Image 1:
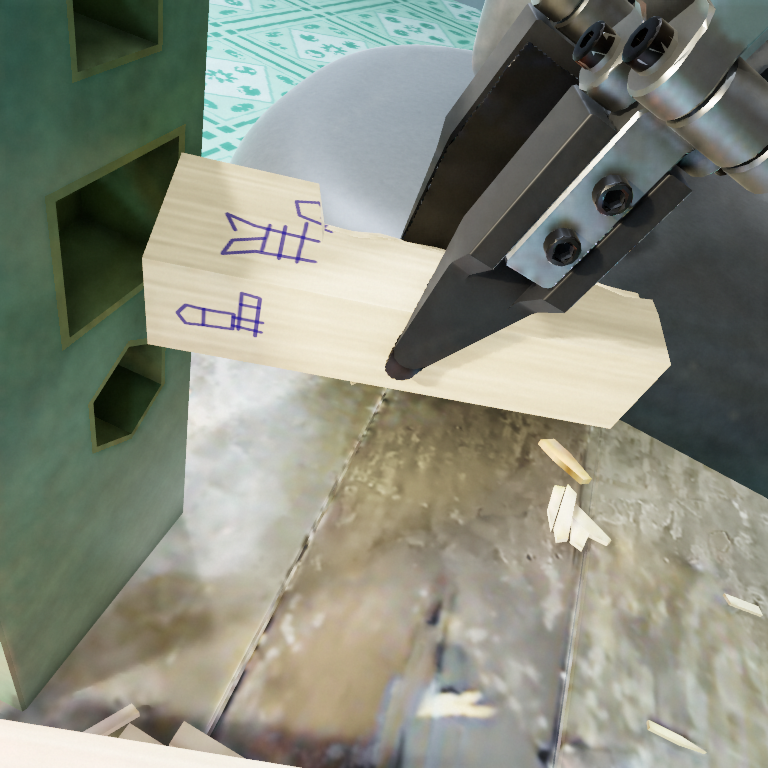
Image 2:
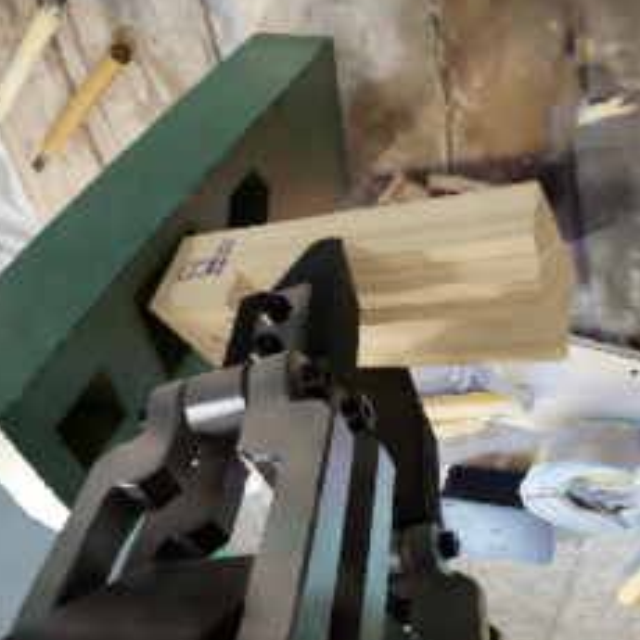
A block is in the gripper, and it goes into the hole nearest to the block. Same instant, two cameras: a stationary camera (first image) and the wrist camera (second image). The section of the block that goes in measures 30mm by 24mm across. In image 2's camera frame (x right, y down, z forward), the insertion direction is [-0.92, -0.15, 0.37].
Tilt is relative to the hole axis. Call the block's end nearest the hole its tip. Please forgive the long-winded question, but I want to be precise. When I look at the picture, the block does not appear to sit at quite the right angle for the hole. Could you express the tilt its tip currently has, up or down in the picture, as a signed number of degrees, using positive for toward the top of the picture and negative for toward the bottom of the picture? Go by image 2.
-13°
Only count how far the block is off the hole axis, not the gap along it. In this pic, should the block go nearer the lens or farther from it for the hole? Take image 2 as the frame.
Farther
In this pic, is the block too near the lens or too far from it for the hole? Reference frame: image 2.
Too near
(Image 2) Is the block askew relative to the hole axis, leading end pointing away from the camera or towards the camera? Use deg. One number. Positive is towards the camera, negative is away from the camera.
-16
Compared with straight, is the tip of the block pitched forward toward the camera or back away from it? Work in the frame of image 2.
The tip is pitched back away from the camera.
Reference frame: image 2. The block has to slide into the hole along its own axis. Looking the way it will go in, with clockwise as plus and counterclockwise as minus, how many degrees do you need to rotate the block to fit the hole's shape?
+11°
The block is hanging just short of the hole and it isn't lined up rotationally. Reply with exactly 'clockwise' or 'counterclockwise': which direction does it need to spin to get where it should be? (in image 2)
clockwise
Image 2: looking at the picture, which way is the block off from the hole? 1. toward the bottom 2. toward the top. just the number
2
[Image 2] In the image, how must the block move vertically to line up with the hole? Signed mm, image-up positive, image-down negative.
-2.3 mm
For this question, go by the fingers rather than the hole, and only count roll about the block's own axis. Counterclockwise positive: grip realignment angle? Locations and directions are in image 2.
-11°
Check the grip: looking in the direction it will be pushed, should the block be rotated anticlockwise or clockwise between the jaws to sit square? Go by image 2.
It should be rotated clockwise between the jaws.
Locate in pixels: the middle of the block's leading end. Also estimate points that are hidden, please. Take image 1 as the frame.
(164, 248)
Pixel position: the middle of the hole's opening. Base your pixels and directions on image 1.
(125, 234)
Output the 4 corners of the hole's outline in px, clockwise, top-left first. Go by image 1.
(55, 201), (179, 135), (175, 257), (69, 337)
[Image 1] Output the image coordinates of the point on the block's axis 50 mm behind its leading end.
(408, 298)
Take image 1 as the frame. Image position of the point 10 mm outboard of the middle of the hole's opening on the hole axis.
(170, 253)
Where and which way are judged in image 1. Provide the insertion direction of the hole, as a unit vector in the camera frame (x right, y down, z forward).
[-0.91, -0.40, 0.12]
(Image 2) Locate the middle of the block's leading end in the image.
(200, 303)
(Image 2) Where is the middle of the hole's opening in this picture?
(179, 305)
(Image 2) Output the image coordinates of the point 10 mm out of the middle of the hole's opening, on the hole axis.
(207, 314)
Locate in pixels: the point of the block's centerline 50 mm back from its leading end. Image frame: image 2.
(348, 293)
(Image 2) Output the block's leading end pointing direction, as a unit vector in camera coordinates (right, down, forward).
[-0.83, 0.15, 0.54]
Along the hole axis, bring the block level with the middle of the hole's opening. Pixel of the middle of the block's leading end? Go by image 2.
(179, 297)
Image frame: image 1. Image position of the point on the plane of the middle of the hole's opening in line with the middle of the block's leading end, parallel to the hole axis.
(132, 234)
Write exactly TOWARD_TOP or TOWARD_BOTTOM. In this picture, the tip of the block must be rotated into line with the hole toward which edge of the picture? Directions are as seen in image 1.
TOWARD_TOP
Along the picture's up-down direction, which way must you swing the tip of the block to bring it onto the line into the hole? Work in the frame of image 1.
Upward
